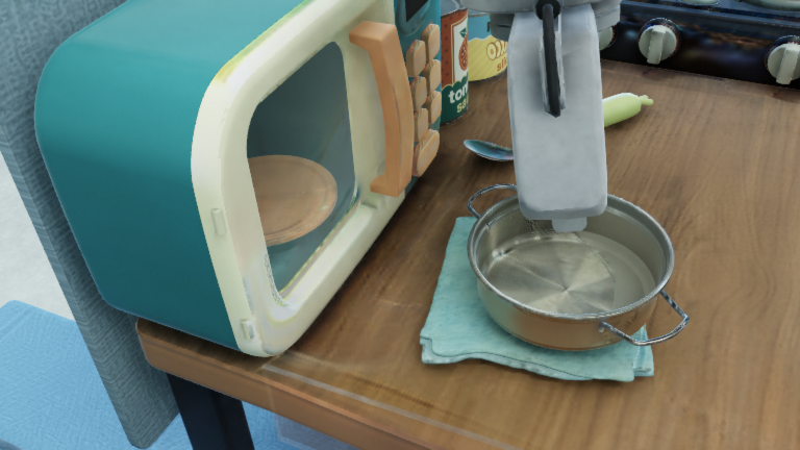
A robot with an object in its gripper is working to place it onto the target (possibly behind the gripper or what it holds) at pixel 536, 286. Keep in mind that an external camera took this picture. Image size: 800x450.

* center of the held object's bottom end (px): (565, 290)
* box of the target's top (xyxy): [415, 213, 643, 380]
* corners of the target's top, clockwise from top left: (453, 213), (640, 231), (643, 380), (415, 349)
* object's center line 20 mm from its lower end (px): (567, 261)
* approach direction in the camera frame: [0.05, 0.78, 0.63]
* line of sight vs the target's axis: 47 deg
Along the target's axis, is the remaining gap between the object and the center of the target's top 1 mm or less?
no
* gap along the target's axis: 5.4 mm
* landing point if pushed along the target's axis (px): (564, 298)
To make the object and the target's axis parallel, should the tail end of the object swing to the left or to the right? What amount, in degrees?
1 deg right
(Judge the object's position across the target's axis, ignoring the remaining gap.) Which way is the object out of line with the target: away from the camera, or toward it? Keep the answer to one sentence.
It is out of line toward the camera.
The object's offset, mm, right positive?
14.9 mm
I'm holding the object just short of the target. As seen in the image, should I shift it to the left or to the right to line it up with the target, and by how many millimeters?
To the left, 14.9 mm
